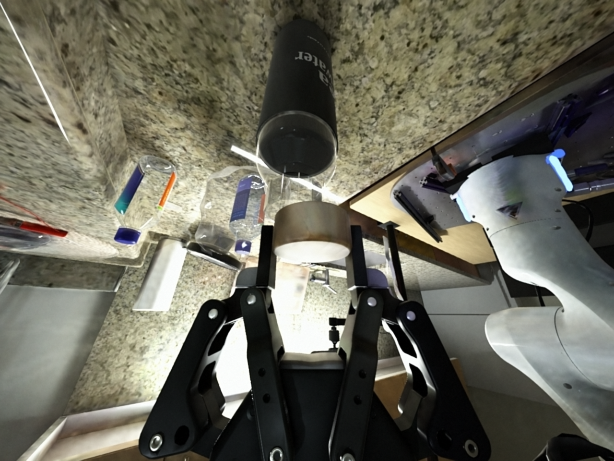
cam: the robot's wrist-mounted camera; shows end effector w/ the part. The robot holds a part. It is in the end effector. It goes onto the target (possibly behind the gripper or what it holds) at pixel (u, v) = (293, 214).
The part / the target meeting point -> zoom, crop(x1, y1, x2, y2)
crop(230, 120, 400, 290)
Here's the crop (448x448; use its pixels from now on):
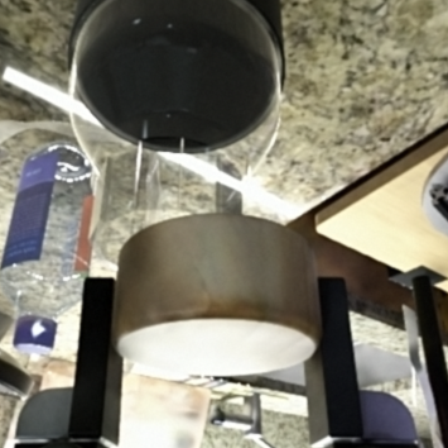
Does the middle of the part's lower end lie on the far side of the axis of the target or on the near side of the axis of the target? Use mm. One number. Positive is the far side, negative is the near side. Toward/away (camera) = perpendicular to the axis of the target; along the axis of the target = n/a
-8.5
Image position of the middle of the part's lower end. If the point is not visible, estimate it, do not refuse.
x=216, y=264
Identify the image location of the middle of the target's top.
x=168, y=249
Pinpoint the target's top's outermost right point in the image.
x=245, y=252
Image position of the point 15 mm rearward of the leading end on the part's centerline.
x=216, y=319
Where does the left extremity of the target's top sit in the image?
x=90, y=247
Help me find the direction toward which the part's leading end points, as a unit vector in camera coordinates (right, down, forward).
[0.01, -0.92, 0.40]
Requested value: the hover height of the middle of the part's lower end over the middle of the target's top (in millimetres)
8.8
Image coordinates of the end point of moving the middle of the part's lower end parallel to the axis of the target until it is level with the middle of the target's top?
x=216, y=235
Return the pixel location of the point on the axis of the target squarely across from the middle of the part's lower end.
x=166, y=277
